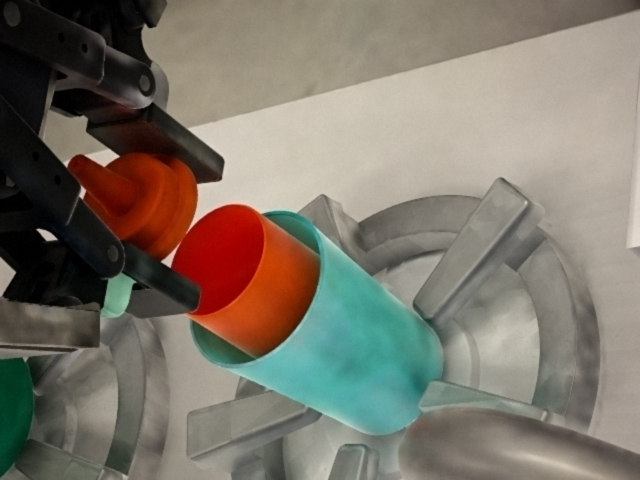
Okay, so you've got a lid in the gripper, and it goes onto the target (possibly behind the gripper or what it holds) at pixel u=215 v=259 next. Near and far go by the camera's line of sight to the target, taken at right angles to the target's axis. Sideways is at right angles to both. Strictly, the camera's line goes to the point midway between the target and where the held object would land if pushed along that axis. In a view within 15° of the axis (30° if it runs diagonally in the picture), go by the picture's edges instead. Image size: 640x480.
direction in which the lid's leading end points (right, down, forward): [0.53, 0.44, 0.72]
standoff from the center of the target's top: 27.2 mm
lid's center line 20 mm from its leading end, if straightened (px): (94, 184)
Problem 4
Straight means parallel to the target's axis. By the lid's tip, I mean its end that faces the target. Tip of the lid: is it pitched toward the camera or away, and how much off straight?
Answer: Away, 3°
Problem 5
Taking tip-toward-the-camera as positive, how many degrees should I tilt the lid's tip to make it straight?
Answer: 3 degrees
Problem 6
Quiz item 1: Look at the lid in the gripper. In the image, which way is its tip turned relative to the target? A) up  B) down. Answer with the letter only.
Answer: B
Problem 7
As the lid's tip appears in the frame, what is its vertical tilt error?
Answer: Tip tilted down
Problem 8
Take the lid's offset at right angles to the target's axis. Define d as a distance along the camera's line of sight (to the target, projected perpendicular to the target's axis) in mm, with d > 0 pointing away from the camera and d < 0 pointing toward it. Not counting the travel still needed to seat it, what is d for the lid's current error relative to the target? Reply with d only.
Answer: 3.1
